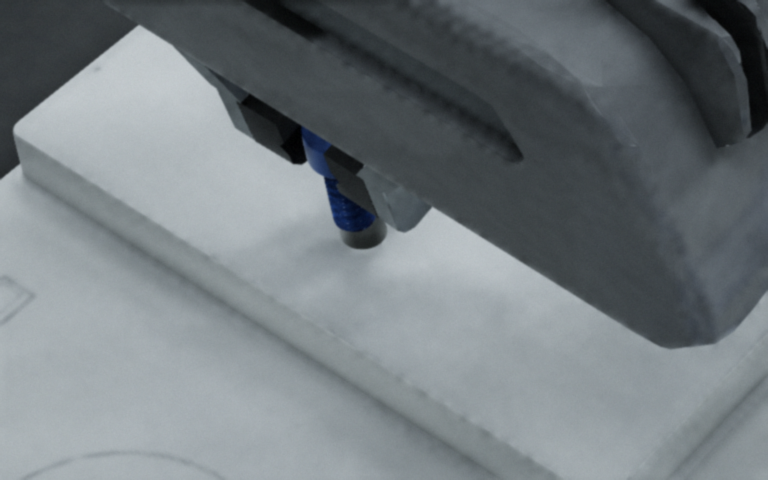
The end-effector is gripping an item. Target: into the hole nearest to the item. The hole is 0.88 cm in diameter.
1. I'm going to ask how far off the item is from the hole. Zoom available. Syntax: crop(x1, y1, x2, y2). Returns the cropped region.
crop(300, 180, 410, 290)
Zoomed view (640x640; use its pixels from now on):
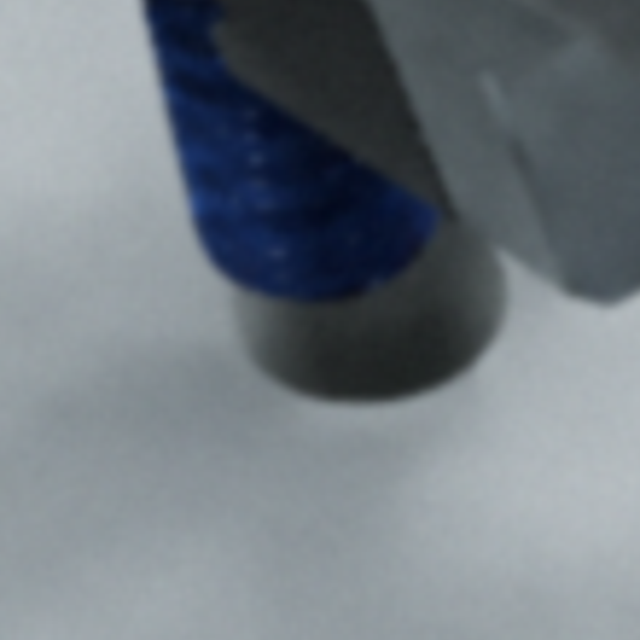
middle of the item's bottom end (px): [319, 210]
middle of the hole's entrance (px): [369, 298]
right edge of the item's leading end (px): [445, 191]
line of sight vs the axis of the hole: 42 deg
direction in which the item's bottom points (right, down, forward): [0.11, 0.56, 0.82]
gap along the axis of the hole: 6.4 mm
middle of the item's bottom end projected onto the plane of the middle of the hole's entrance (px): [334, 342]
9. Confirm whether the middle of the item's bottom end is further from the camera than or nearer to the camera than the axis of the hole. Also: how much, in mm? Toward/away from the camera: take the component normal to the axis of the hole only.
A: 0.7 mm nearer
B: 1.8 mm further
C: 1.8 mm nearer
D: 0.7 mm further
C
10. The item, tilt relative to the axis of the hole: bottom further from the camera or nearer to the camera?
further
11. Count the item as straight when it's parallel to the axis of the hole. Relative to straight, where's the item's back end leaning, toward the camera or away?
It's leaning toward the camera.
